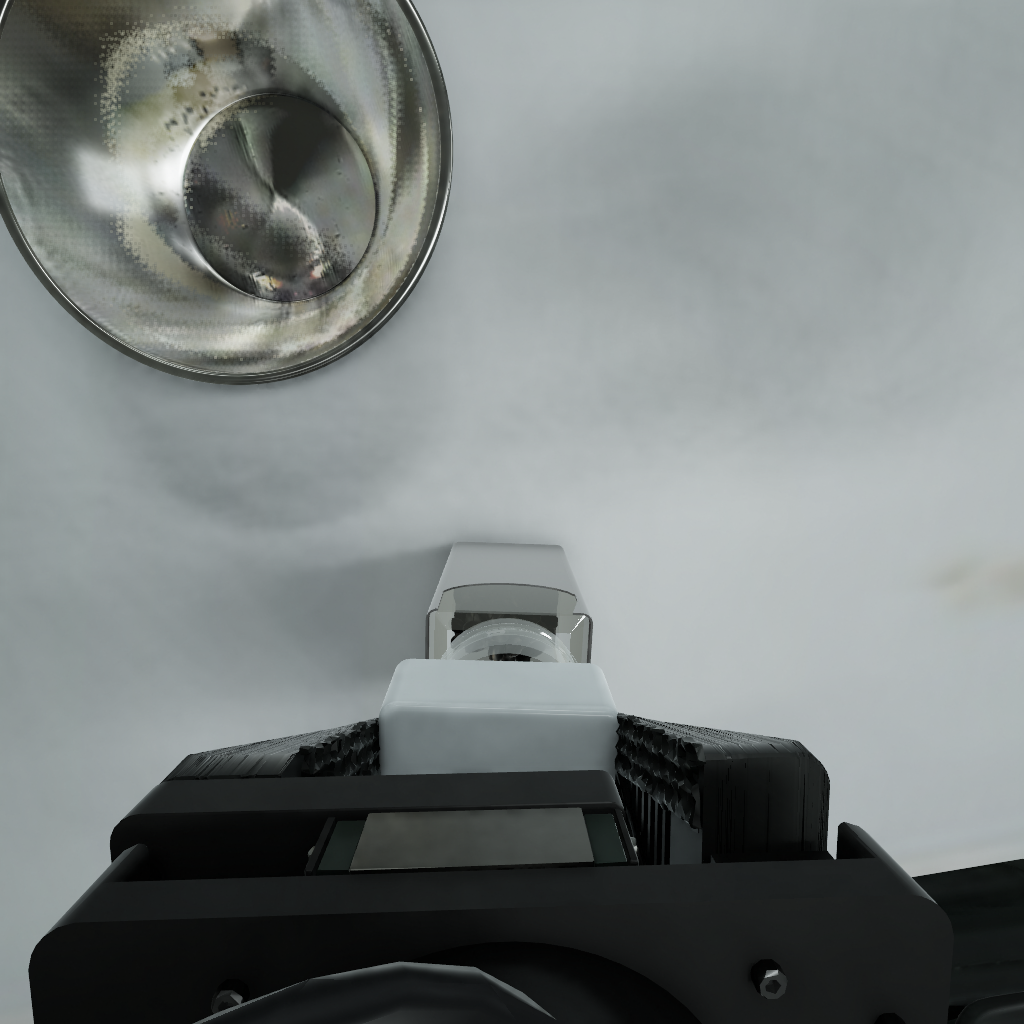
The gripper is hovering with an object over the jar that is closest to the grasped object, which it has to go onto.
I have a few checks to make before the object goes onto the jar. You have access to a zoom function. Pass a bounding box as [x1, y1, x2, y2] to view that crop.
[310, 610, 650, 950]
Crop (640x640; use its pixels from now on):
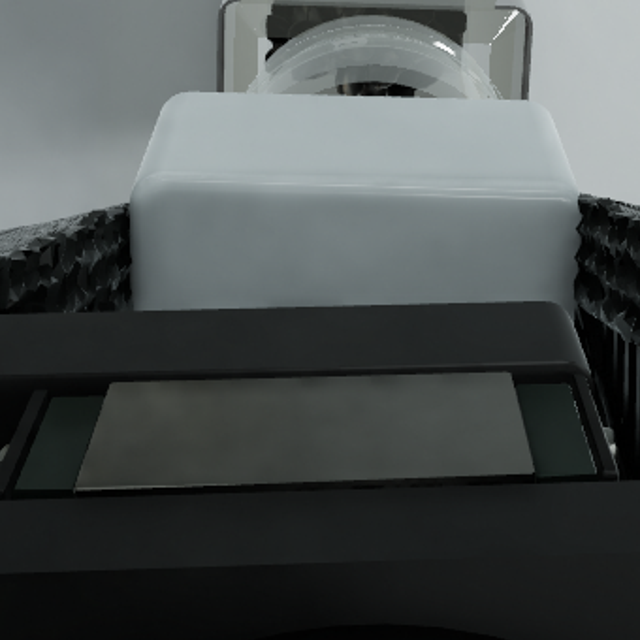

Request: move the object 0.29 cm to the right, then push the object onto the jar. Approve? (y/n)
Yes. It's already straight, so go ahead.

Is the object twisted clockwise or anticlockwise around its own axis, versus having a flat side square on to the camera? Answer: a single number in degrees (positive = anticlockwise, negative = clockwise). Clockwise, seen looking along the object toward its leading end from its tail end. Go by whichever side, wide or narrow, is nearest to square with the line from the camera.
-1

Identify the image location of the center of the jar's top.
(371, 207)

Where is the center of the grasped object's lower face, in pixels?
(352, 271)

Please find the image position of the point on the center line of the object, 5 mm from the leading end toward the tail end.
(352, 291)

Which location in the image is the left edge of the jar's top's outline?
(218, 206)

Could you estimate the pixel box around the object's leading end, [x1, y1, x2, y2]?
[160, 90, 555, 437]

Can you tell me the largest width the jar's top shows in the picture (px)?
302 px

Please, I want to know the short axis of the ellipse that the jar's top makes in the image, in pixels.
271 px

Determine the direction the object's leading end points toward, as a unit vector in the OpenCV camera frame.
[-0.02, -0.21, 0.98]

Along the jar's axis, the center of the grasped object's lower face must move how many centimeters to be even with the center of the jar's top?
1.73 cm

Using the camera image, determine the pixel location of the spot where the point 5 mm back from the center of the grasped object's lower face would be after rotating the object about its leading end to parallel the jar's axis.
(351, 290)

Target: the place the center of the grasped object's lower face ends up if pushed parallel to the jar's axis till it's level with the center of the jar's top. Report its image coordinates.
(353, 211)
